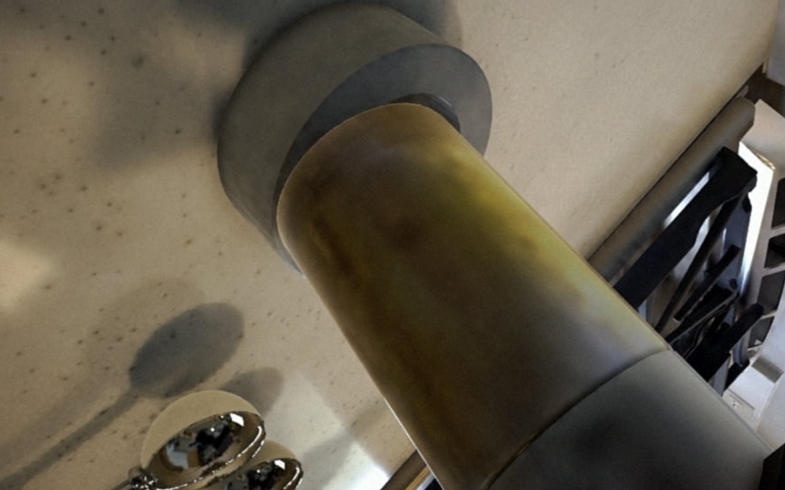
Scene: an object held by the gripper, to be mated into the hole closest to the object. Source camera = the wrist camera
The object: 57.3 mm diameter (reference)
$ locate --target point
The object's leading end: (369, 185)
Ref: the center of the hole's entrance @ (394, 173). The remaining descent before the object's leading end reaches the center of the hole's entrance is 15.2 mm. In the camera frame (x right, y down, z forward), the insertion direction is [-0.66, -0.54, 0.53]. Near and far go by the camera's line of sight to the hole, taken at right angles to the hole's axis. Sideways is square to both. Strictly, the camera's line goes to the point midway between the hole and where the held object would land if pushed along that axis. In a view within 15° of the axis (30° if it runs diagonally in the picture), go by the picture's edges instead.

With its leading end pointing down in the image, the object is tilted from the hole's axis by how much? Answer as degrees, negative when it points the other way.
-8

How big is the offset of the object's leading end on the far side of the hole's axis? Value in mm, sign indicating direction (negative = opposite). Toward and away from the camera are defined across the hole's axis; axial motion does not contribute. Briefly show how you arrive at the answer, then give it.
Leading end at (369, 185), hole at (394, 173)
Gap along the axis ≈ 15.2 mm
Pushed straight in, it lands at (338, 159)
Its miss has a component of 52.4 px toward the camera
Scale that way ≈ 2.03 px/mm
Offset = 52.4 / 2.03 = 25.8 mm
Answer: -25.8
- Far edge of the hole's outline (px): (430, 205)
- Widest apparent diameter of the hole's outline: 178 px
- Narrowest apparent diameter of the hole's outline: 108 px
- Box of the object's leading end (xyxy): [274, 100, 451, 259]
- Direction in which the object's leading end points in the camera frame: [-0.56, -0.64, 0.53]
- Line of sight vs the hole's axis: 53 deg
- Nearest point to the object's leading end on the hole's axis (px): (424, 198)
